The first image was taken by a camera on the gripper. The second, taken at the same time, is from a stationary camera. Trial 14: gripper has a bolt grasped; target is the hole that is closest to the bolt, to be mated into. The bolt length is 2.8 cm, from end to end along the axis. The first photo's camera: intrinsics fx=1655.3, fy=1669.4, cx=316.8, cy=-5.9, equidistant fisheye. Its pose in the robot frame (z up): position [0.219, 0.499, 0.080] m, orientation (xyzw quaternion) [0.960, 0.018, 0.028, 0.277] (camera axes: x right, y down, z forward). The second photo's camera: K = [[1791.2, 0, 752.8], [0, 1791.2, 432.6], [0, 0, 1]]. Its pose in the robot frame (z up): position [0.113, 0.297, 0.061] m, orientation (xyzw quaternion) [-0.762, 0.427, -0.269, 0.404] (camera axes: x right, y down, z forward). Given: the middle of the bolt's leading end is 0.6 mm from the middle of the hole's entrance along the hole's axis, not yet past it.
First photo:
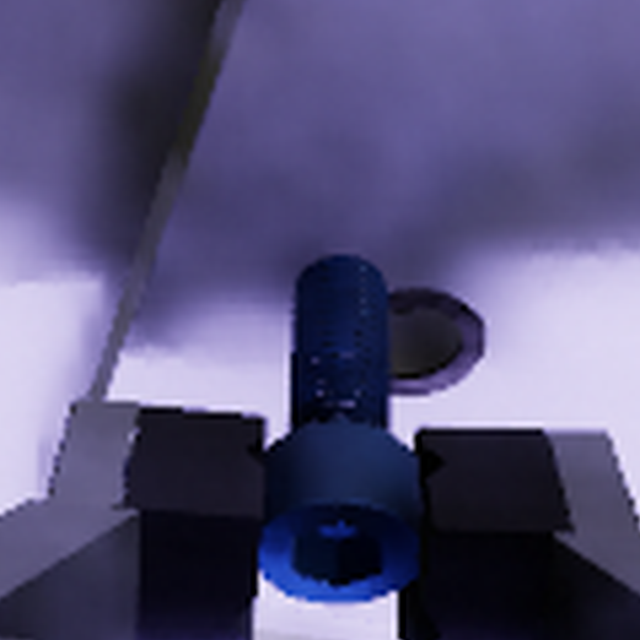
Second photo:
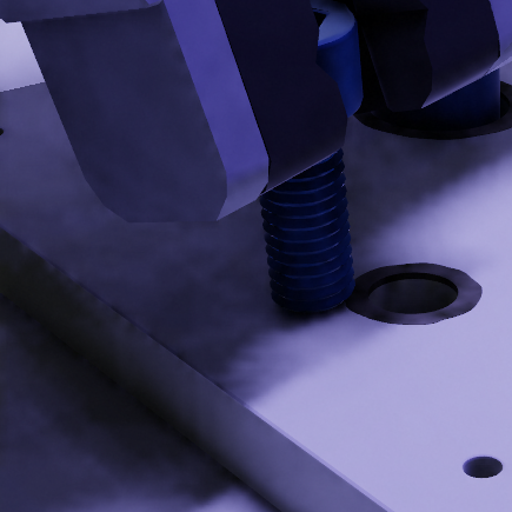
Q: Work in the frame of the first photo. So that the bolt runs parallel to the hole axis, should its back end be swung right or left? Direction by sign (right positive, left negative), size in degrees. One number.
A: +4
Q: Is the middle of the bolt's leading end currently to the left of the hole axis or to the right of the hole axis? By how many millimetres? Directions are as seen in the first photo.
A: 5.5 mm left
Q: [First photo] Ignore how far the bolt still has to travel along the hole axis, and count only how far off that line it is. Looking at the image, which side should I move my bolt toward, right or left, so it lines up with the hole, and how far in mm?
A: Right, 5.5 mm
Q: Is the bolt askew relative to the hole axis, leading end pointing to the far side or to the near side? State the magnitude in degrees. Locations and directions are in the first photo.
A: 1° to the near side
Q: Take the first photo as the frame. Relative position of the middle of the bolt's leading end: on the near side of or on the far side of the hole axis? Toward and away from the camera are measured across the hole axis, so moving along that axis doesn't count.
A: Near side
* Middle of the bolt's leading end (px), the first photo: (341, 290)
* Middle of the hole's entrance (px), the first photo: (411, 344)
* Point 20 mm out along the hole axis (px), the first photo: (433, 521)
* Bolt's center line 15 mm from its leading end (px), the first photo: (339, 423)
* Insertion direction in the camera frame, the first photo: [-0.04, -0.53, 0.85]
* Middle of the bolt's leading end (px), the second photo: (313, 292)
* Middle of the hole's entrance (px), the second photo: (413, 292)
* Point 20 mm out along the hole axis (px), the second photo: (405, 101)
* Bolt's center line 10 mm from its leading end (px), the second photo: (304, 201)
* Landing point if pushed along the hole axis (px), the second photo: (314, 298)
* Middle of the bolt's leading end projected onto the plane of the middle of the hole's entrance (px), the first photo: (341, 285)
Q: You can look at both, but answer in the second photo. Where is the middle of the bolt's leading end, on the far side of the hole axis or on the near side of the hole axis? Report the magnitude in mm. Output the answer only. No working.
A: 0.4 mm to the near side
